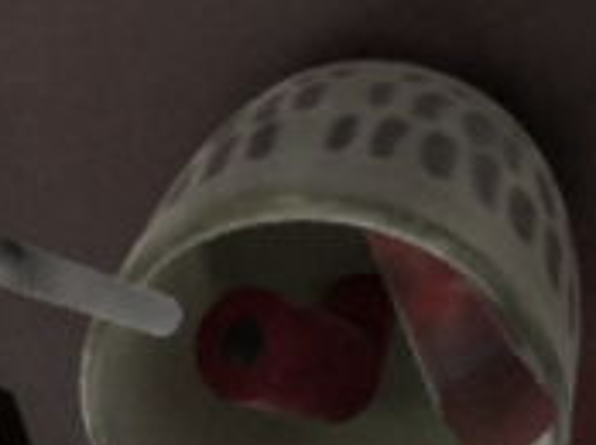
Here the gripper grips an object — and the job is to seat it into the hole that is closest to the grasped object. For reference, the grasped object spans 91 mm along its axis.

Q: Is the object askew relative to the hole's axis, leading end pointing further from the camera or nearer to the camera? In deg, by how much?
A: Further, 1°
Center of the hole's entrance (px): (242, 343)
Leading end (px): (167, 317)
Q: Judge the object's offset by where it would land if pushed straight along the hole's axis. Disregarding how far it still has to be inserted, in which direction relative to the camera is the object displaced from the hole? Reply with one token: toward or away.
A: toward
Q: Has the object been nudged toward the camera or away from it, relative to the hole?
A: Toward it
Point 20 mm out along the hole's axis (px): (188, 325)
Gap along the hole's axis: 40 mm
